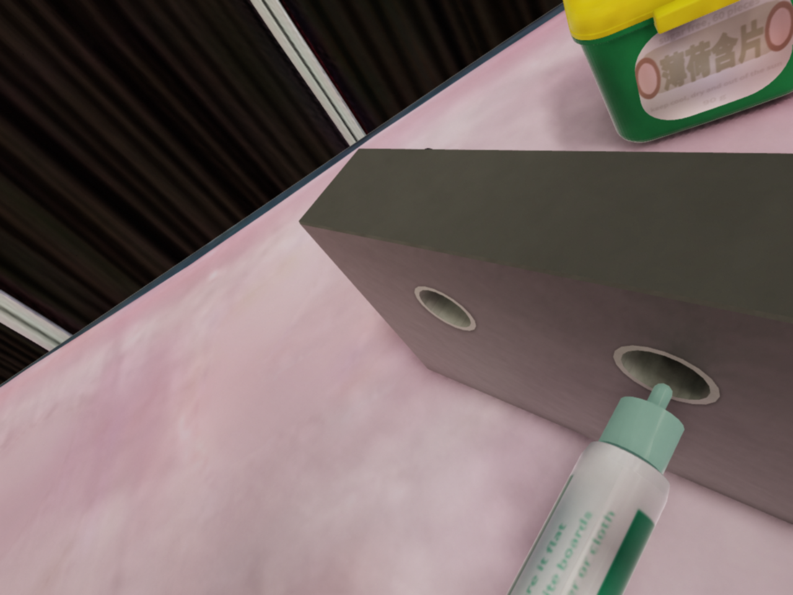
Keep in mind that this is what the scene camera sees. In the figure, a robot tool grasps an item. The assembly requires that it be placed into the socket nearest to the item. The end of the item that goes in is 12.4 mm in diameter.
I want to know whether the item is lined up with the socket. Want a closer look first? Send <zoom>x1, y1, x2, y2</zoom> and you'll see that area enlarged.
<zoom>493, 295, 793, 595</zoom>
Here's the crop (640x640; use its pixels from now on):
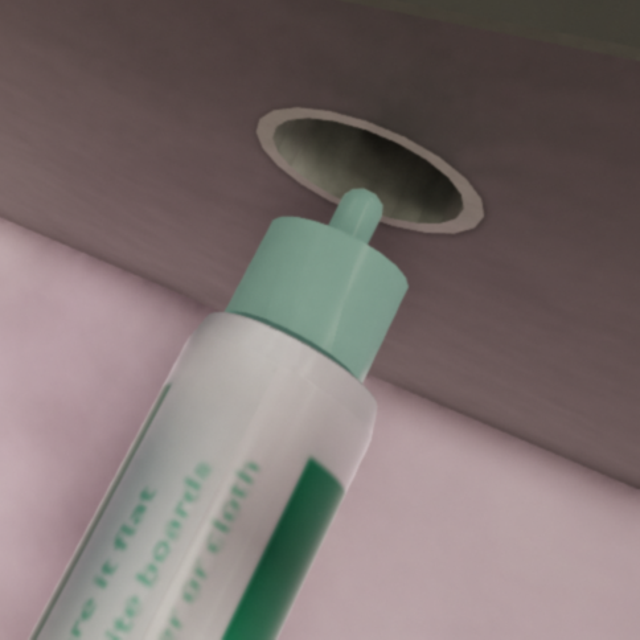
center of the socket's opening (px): (363, 171)
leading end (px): (369, 191)
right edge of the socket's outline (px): (461, 213)
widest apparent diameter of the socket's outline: 205 px
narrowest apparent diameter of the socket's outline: 75 px

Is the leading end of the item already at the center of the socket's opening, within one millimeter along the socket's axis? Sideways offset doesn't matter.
yes
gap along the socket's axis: 0 mm
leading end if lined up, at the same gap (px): (361, 175)
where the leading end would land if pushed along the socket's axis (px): (371, 188)

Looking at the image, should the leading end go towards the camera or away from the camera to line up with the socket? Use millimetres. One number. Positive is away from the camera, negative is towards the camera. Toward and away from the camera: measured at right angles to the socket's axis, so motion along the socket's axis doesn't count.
-3

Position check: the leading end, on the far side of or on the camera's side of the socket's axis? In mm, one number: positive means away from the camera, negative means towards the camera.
3

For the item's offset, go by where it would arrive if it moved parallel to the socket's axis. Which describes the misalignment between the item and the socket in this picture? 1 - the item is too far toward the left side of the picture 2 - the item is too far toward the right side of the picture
2

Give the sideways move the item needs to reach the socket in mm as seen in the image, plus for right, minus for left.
-1 mm

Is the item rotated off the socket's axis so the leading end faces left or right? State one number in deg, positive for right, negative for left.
1.2

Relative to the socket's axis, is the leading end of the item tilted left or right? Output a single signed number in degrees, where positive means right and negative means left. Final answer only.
1.2
